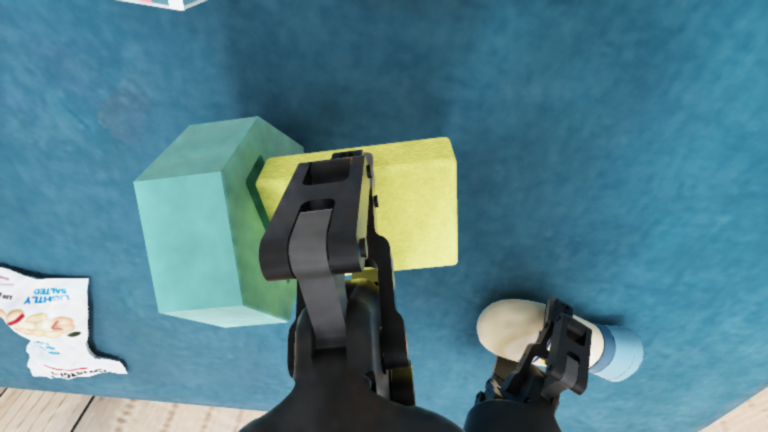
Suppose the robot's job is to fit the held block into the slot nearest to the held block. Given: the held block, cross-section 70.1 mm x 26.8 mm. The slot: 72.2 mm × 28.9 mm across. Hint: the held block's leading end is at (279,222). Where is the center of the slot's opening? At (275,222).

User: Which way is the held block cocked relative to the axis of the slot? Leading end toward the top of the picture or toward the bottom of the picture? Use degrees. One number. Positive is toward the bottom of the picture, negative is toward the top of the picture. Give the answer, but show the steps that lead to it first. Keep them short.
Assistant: Leading end at (279,222)
50 mm back along its center line: (367,213)
If it were straight, that would be at (367,213)
The difference has a component of 0.0 px toward the bottom of the picture
At about 1.8 px/mm, that's 0.0 / 1.8 = 0.0 mm
Its rear end leans asin(0.0 / 50) = 0° that way
Final answer: 0

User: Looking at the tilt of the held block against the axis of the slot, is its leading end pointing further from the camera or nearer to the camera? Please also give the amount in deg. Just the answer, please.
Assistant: 1° nearer

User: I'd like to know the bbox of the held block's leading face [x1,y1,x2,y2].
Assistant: [252, 157, 299, 281]

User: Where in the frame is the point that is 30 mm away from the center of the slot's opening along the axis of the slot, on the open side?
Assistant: (327,216)

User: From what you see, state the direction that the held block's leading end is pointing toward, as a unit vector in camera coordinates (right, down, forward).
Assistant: [-0.99, 0.10, 0.07]

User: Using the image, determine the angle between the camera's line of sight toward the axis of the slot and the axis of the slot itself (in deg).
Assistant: 69

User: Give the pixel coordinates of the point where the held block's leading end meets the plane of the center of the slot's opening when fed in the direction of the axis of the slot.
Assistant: (276,222)

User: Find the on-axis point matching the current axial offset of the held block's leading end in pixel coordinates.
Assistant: (278,222)
